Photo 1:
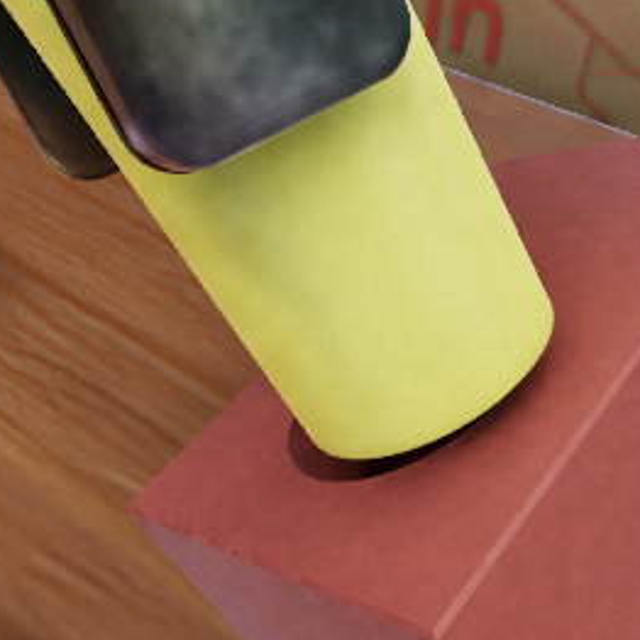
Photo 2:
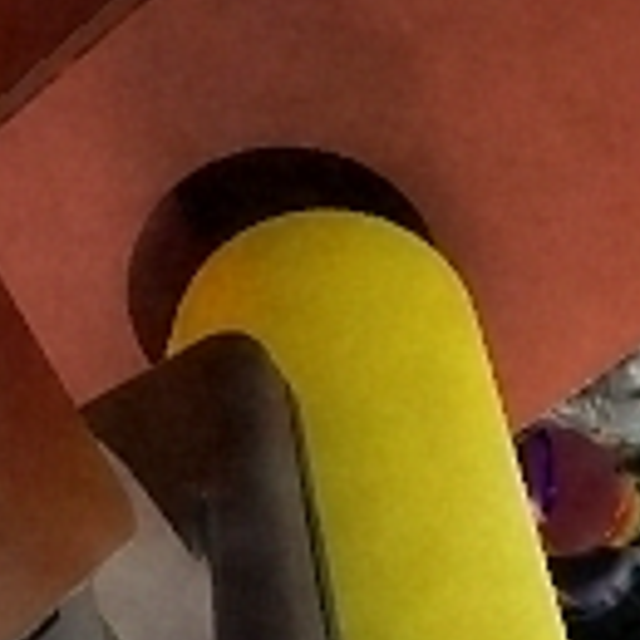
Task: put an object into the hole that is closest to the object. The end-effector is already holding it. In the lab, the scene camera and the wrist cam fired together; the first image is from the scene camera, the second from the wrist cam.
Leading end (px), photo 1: [426, 366]
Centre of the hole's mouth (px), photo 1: [402, 384]
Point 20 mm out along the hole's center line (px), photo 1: [313, 239]
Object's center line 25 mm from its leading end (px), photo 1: [307, 161]
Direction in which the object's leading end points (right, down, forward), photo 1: [0.47, 0.74, 0.49]
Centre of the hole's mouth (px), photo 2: [286, 296]
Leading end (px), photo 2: [326, 350]
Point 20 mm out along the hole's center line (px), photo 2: [278, 407]
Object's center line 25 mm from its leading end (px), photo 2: [326, 509]
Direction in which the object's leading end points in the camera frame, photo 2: [-0.02, -0.31, 0.95]
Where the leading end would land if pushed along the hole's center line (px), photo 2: [326, 335]
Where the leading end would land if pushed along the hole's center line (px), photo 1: [438, 386]

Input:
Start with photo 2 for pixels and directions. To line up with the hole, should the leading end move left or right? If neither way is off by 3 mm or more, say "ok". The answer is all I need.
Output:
Left

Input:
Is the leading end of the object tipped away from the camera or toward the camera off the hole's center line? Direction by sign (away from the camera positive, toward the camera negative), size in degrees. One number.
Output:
+1

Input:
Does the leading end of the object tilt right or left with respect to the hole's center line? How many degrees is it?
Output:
0°

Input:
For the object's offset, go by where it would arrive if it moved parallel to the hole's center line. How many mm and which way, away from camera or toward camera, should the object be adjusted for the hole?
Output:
4.2 mm toward the camera.

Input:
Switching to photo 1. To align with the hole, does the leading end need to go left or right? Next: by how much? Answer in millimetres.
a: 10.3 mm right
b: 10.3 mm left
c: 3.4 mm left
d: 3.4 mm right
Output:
c

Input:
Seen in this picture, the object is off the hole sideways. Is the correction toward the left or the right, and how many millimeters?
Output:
Toward the left, 3.4 mm

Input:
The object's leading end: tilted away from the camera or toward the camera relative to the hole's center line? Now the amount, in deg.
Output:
Toward, 1°
